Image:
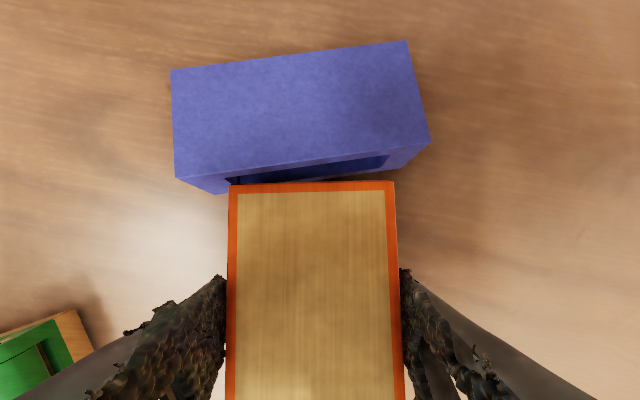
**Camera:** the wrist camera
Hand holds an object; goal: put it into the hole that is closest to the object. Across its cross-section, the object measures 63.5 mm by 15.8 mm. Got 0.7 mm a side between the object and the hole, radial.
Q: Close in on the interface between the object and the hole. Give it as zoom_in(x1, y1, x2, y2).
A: zoom_in(130, 30, 500, 400)
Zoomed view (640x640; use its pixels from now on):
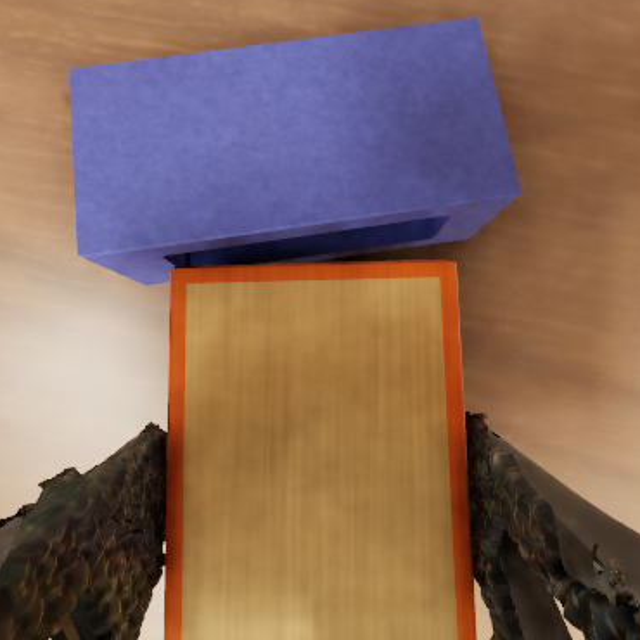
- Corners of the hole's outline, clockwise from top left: (160, 256), (452, 214), (432, 238), (187, 274)
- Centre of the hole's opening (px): (310, 246)
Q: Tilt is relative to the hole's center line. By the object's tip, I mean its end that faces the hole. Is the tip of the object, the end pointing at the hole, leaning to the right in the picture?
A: Yes
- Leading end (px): (314, 268)
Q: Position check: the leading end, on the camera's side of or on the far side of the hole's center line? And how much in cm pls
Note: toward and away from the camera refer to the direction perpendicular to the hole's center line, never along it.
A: 0.00 cm
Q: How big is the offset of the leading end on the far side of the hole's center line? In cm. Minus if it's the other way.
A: 0.00
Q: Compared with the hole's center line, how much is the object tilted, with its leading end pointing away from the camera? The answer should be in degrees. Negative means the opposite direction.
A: -4
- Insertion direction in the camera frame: [-0.15, -0.97, 0.17]
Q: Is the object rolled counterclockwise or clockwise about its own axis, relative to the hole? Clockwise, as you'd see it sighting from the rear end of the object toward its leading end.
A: Counterclockwise
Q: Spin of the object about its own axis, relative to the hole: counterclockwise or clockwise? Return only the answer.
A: Counterclockwise
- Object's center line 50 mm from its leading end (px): (318, 486)
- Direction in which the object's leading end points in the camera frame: [-0.02, -0.99, 0.10]
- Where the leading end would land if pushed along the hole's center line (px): (310, 246)
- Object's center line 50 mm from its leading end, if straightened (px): (347, 489)
